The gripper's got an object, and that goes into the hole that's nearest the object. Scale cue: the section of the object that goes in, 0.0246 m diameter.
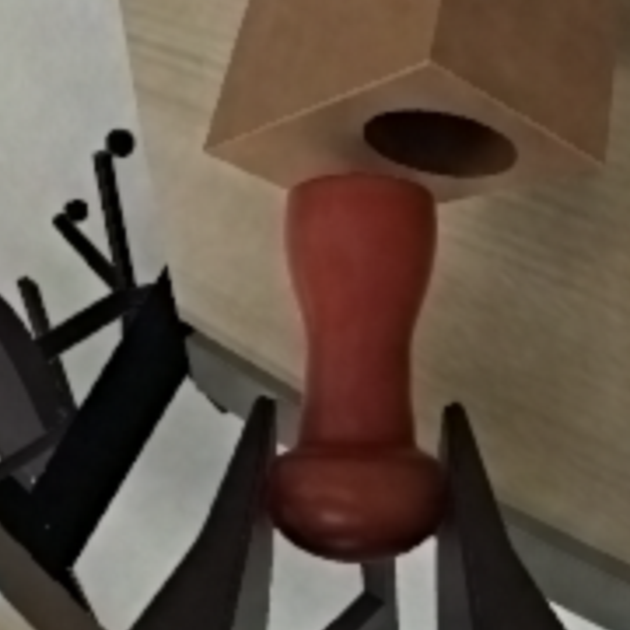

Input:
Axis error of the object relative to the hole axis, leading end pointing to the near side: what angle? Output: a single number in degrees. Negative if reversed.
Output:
1

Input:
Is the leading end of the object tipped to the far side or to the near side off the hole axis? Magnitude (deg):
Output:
near side, 1°

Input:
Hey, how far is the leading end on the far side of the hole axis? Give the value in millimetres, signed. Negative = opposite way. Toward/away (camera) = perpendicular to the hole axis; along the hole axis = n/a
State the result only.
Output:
3.1

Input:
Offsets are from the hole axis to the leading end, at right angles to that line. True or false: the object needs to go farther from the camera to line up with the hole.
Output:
False

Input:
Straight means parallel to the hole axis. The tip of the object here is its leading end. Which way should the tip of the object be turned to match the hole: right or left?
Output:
Right

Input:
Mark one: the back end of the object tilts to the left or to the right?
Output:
right
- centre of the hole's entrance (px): [439, 146]
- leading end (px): [360, 196]
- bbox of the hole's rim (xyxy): [363, 109, 517, 177]
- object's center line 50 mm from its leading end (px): [355, 513]
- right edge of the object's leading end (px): [435, 198]
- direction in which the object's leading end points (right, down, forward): [0.01, -0.92, 0.40]
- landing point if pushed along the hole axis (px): [373, 140]
